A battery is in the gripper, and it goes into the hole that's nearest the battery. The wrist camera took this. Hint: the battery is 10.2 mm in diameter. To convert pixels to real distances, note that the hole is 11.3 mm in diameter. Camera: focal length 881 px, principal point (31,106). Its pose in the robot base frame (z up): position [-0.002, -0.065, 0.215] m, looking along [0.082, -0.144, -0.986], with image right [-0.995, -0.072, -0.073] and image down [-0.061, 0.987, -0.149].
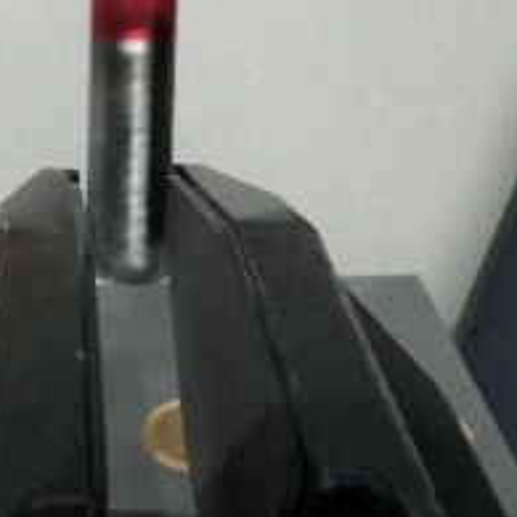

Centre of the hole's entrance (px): (194,432)
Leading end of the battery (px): (126,275)
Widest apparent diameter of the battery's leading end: 84 px
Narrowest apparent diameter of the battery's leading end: 26 px
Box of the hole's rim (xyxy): [151, 404, 237, 463]
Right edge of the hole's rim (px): (237,431)
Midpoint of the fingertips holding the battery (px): (128,182)
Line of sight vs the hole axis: 49.3°
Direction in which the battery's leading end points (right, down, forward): [-0.01, 0.99, 0.12]
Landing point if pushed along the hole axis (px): (141,440)
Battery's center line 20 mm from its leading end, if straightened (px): (112,124)

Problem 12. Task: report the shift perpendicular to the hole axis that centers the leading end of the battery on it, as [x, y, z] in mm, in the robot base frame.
[-6.8, -1.4, -0.5]

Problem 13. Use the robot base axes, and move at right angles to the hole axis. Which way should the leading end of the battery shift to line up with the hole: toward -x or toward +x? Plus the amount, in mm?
7 mm -x

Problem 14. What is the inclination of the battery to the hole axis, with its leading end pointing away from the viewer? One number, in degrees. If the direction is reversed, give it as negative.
-13.6

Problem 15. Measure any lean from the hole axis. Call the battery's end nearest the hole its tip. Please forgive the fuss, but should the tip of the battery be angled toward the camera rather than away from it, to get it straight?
No

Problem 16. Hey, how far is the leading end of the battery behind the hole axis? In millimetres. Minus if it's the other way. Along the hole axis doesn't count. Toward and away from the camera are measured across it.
-1

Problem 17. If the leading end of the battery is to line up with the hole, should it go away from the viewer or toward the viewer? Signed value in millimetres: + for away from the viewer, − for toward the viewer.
1
